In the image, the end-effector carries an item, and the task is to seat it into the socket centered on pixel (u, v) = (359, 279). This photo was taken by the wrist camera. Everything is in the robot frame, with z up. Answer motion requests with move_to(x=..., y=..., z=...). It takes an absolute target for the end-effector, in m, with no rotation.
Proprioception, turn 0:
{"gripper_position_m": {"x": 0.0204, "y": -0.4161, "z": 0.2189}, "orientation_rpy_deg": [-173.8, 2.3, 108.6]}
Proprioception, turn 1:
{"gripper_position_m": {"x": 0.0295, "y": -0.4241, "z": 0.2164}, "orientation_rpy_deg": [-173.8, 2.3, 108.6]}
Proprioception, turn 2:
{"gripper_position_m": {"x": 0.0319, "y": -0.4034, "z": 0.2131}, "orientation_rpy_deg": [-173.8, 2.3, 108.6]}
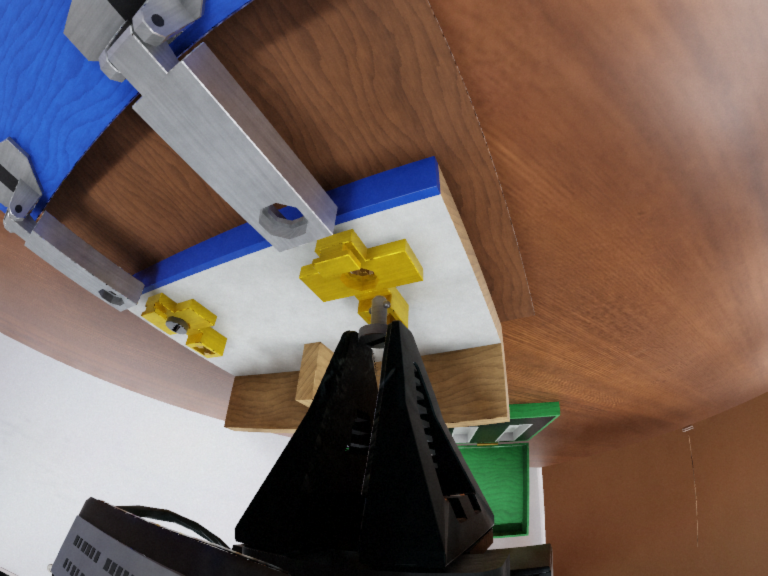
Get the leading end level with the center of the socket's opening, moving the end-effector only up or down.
move_to(x=0.0319, y=-0.4034, z=0.2032)
